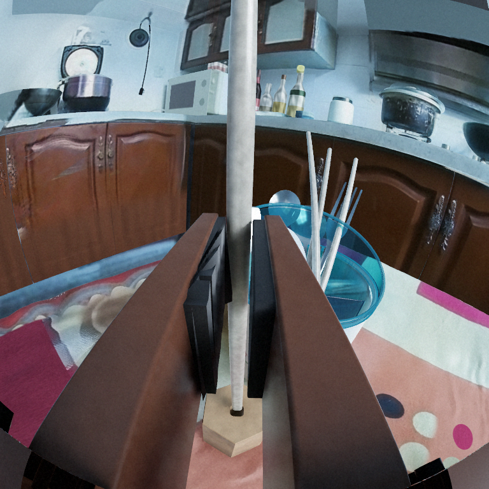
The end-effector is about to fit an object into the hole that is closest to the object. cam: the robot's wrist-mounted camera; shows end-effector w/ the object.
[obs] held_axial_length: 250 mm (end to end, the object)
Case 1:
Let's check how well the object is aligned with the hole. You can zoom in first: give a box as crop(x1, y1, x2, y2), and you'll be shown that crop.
crop(170, 370, 270, 470)
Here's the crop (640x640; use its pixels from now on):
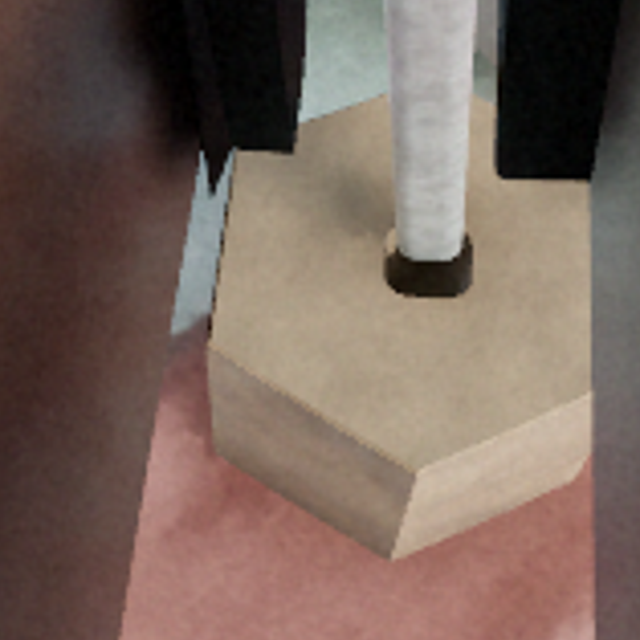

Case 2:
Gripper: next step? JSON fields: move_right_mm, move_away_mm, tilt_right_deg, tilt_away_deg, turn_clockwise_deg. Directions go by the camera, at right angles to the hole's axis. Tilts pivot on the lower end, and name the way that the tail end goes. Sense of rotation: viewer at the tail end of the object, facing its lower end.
{"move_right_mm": 0.5, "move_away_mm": -0.7, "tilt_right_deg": 4, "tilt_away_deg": 7, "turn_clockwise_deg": 0}
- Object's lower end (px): (429, 233)
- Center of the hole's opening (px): (428, 260)
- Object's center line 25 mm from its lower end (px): (430, 147)
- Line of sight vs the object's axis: 19°
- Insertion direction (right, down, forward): [-0.11, 0.90, 0.43]
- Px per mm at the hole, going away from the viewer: 7.9
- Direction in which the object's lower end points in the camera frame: [-0.03, 0.85, 0.52]
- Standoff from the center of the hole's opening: 5.6 mm
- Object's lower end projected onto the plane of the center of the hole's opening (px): (425, 254)
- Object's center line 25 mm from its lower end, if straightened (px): (453, 124)
